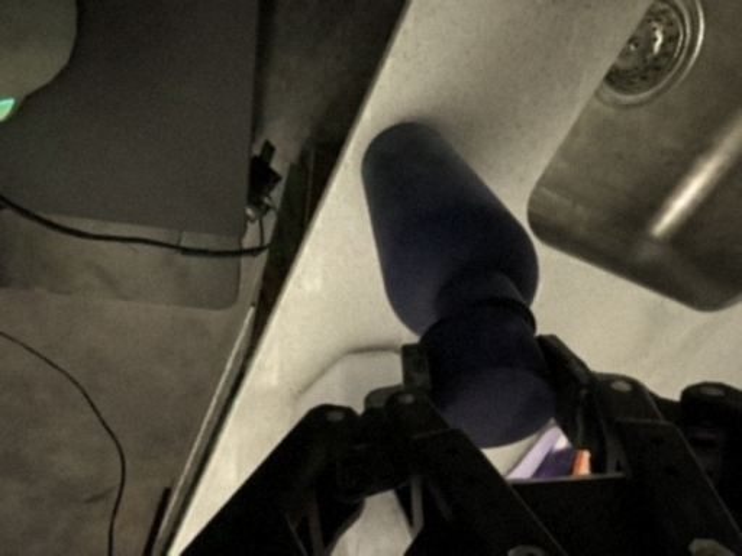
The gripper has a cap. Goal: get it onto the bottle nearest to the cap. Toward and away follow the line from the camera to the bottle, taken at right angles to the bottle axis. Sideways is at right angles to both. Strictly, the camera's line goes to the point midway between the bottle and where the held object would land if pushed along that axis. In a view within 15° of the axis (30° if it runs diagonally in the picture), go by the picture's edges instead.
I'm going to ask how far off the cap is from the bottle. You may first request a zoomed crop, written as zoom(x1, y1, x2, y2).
zoom(340, 250, 580, 490)
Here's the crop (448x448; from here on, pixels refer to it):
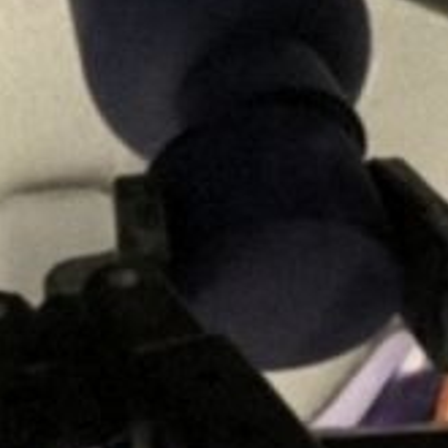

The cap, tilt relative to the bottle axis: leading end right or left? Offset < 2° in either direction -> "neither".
Right

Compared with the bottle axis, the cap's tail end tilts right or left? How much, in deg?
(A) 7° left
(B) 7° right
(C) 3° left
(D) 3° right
A

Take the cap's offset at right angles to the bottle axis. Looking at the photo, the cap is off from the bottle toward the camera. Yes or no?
Yes

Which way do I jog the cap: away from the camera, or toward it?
away

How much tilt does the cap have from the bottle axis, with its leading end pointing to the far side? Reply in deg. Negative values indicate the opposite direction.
-5

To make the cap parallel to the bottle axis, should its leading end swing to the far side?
Yes

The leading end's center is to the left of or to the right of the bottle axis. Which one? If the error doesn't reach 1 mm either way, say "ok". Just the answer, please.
Left

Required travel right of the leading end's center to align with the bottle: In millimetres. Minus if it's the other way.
7.1

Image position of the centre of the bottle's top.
(279, 160)

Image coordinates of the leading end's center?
(251, 185)

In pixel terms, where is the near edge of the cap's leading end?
(214, 111)

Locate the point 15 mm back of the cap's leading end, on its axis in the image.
(266, 246)

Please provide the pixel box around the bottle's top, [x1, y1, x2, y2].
[193, 85, 366, 229]

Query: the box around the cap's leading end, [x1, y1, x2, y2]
[141, 102, 363, 256]

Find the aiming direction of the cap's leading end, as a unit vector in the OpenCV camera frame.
[-0.01, -0.61, 0.79]

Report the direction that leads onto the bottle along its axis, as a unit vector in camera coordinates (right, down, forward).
[-0.08, -0.50, 0.86]

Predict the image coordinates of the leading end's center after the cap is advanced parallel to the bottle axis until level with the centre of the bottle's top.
(235, 149)

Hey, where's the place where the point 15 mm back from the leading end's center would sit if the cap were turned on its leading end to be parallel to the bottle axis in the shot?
(274, 238)
